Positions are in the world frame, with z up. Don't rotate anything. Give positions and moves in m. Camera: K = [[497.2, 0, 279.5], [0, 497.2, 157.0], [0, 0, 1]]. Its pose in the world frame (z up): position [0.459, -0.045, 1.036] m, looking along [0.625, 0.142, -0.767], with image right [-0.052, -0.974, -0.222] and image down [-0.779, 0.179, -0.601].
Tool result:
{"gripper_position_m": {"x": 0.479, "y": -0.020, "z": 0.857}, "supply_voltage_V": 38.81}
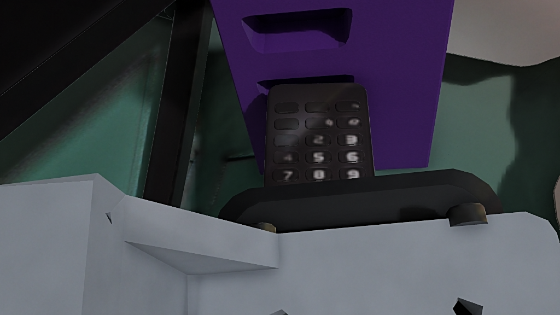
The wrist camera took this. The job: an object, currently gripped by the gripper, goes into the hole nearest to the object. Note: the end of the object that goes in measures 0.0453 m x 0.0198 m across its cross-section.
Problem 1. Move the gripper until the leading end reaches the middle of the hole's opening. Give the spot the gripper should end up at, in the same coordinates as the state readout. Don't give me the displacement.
{"x": 0.483, "y": -0.015, "z": 0.856}
